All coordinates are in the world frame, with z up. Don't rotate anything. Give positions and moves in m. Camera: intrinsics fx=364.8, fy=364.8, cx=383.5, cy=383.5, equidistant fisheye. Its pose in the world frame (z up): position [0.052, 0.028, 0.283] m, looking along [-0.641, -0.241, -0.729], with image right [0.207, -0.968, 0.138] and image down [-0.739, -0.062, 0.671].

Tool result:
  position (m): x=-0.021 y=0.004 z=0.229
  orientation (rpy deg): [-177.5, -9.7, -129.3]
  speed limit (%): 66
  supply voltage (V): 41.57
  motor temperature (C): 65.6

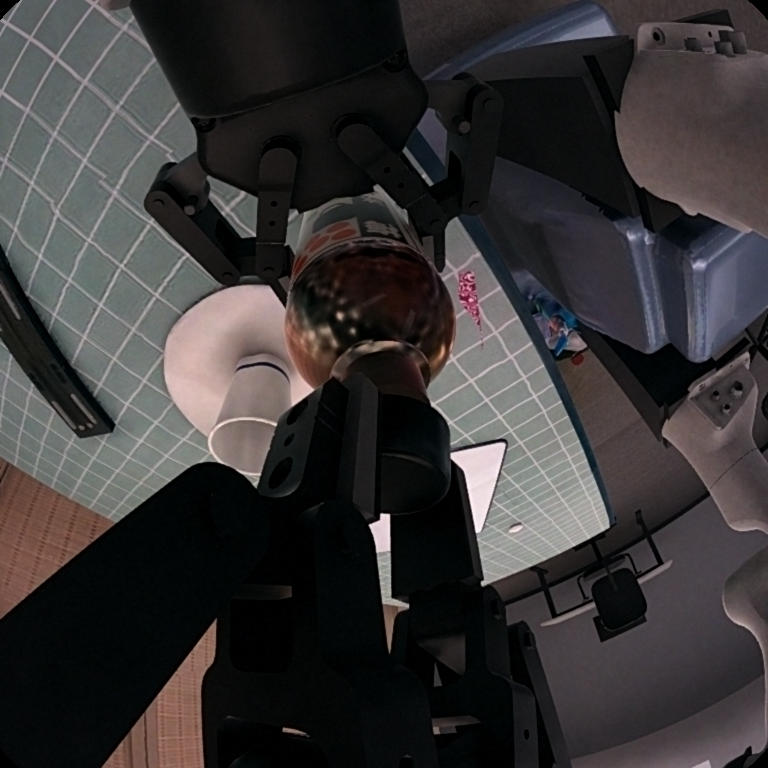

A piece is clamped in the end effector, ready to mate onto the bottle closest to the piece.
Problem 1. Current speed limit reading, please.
66%

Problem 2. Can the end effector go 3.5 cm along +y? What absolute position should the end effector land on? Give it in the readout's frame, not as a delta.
x=-0.021 y=0.039 z=0.229
